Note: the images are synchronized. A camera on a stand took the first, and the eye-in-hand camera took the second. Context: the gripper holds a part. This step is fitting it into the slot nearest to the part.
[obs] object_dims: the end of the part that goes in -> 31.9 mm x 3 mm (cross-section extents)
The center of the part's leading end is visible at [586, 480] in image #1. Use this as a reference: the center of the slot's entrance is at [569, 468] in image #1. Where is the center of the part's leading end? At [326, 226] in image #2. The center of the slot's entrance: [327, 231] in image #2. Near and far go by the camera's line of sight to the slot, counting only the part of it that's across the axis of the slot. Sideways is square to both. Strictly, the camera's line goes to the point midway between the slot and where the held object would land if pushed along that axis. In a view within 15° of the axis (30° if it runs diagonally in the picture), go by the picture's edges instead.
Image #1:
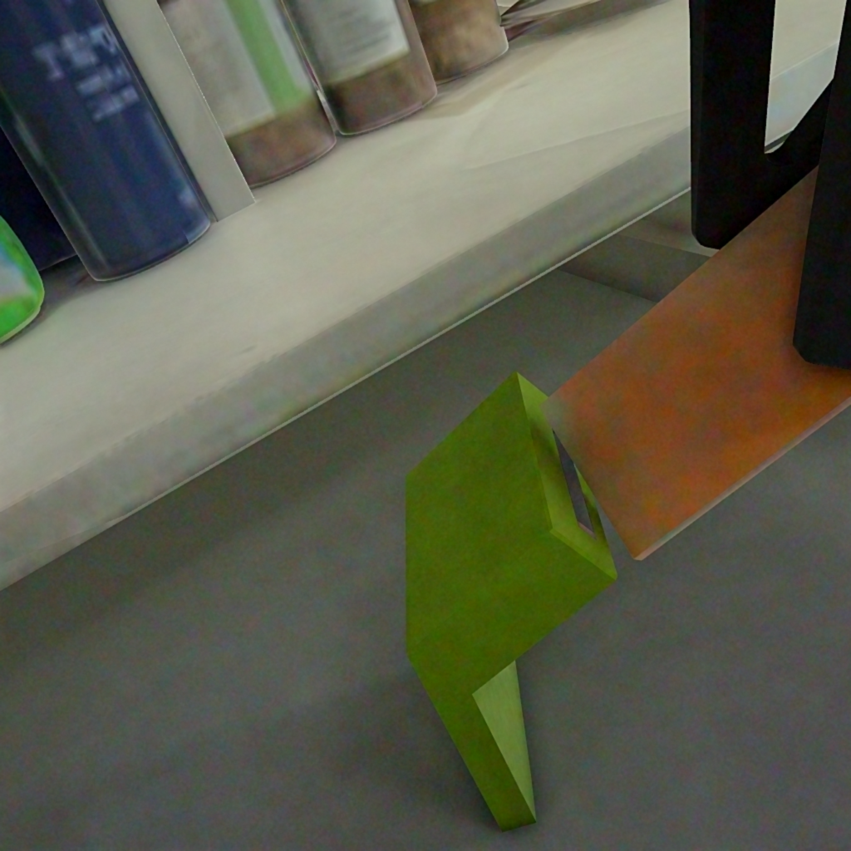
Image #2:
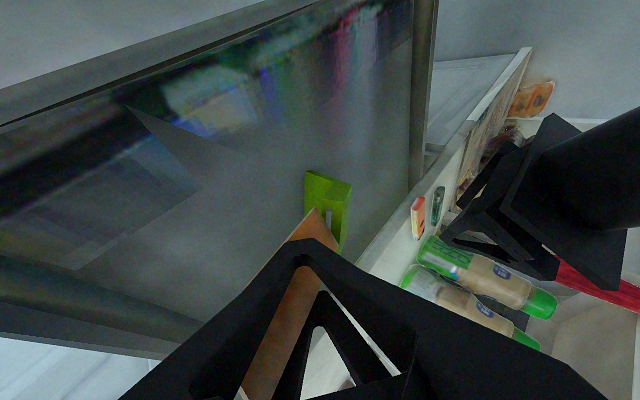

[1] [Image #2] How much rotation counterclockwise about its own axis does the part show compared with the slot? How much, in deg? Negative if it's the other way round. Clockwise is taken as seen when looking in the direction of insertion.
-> +33.7
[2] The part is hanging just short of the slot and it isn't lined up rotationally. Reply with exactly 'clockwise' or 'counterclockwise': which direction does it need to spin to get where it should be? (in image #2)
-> clockwise
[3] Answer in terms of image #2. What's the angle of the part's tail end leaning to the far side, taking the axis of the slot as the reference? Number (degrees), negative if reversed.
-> -0.1
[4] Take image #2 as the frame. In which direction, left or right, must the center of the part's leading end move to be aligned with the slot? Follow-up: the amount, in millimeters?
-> right, 2.5 mm
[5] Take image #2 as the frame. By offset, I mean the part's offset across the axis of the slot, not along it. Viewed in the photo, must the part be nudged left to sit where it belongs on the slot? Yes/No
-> No
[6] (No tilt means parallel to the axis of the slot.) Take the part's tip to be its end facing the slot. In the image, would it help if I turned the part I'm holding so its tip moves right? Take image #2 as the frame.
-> No
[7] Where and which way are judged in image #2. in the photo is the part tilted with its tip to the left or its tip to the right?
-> right
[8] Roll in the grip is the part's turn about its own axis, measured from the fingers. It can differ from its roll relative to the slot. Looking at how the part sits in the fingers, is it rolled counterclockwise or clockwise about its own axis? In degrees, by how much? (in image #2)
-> counterclockwise, 26.9 degrees
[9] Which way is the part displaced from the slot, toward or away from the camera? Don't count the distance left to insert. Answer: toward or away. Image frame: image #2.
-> toward
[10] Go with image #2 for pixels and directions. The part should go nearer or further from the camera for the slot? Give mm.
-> Further, 4.5 mm.
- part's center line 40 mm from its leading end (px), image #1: [786, 320]
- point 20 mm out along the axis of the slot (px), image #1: [657, 392]
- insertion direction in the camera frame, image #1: [-0.66, 0.65, 0.38]
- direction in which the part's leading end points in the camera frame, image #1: [-0.68, 0.62, 0.38]
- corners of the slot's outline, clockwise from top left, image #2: [326, 210], [331, 211], [329, 250], [324, 249]
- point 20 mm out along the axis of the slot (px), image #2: [318, 249]
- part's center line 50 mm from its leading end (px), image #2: [292, 282]
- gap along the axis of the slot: 2.1 mm
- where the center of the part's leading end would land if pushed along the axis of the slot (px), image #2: [327, 225]
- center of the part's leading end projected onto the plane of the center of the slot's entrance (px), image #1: [577, 488]
